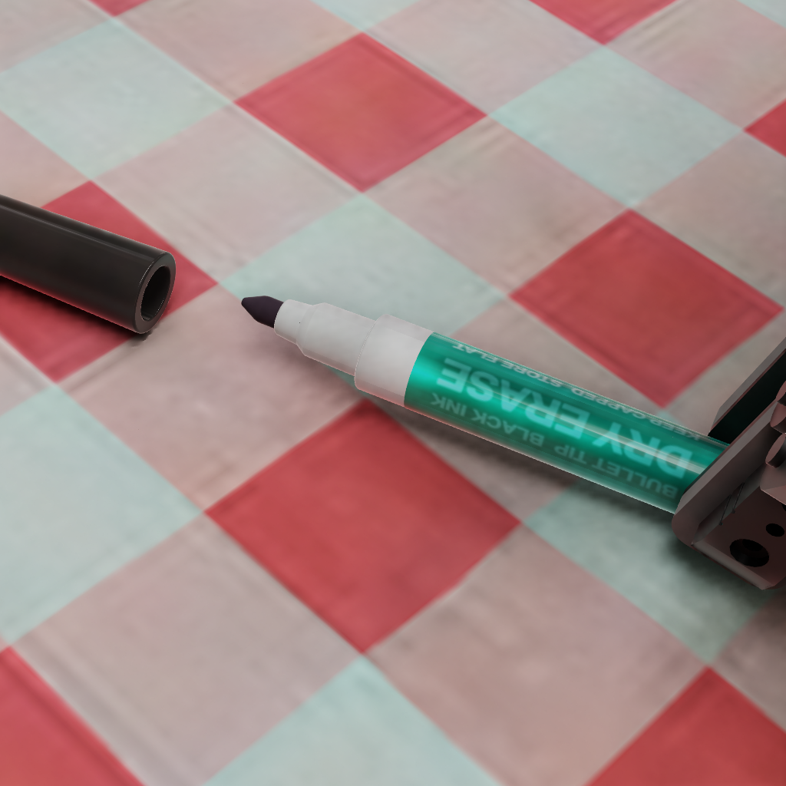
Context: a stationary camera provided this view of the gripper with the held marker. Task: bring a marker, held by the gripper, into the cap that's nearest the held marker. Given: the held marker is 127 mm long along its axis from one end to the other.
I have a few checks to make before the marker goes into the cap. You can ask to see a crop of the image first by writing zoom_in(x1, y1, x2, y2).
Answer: zoom_in(60, 90, 420, 450)
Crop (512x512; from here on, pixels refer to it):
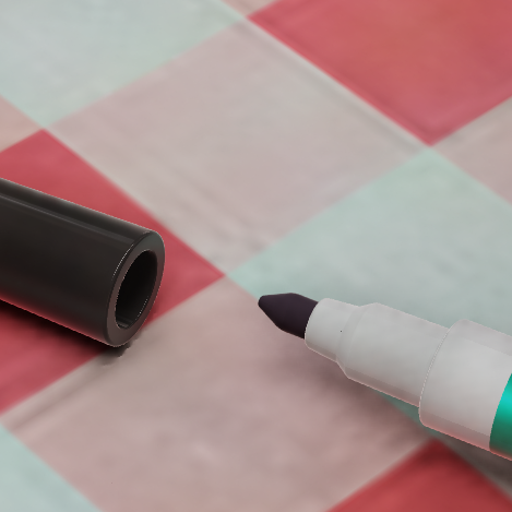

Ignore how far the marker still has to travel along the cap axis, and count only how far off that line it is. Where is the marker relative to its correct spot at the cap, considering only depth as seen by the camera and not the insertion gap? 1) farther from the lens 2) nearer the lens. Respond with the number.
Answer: 2

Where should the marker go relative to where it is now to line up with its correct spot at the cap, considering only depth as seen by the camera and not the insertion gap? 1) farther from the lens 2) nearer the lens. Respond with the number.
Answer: 1
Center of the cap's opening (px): (136, 289)
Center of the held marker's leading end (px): (259, 300)
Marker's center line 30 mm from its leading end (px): (468, 381)
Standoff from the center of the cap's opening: 18 mm
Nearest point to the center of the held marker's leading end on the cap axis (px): (253, 335)
